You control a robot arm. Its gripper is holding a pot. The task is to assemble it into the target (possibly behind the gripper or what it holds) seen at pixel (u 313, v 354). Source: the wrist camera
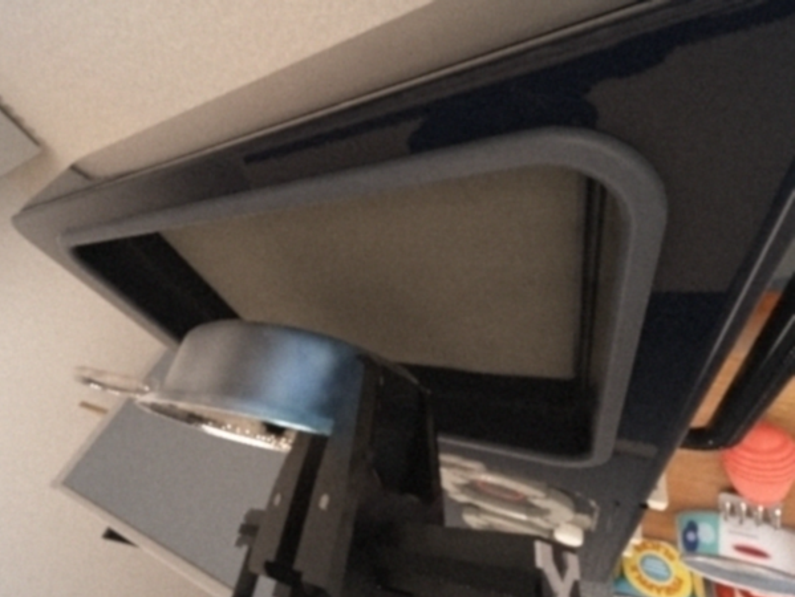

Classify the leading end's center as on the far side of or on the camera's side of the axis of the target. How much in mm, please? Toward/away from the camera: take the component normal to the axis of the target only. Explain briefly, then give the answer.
Leading end at (309, 369), target at (313, 354)
Gap along the axis ≈ 10.5 mm
Pushed straight in, it lands at (319, 348)
Its miss has a component of 7.8 px towards the camera
Scale that way ≈ 0.96 px/mm
Offset = 7.8 / 0.96 = 8.1 mm
Answer: camera's side, 8.1 mm

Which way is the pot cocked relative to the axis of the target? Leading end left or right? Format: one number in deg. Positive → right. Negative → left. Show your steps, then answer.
Leading end at (309, 369)
20 mm back along its center line: (295, 419)
If it were straight, that would be at (286, 414)
The difference has a component of 10.0 px right
At about 2.65 px/mm, that's 10.0 / 2.65 = 3.8 mm
Its tail end leans asin(3.8 / 20) = 11° that way, so its leading end points left
Answer: -11

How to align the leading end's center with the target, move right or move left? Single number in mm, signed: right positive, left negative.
-1.4

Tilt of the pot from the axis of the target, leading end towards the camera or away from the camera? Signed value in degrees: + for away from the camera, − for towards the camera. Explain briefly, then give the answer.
Leading end at (309, 369)
20 mm back along its center line: (295, 419)
If it were straight, that would be at (286, 414)
The difference has a component of 1.1 px away from the camera
At about 0.65 px/mm, that's 1.1 / 0.65 = 1.7 mm
Its tail end leans asin(1.7 / 20) = 5° that way, so its leading end points towards the camera
Answer: -5

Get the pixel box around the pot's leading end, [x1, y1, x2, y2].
[194, 316, 419, 402]

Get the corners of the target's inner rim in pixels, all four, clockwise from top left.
(55, 247), (641, 147), (592, 468), (244, 397)

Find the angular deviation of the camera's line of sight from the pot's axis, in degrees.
74 degrees

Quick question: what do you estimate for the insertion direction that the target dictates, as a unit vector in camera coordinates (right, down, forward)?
[0.34, -0.77, 0.54]

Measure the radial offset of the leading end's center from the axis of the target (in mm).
8.3 mm
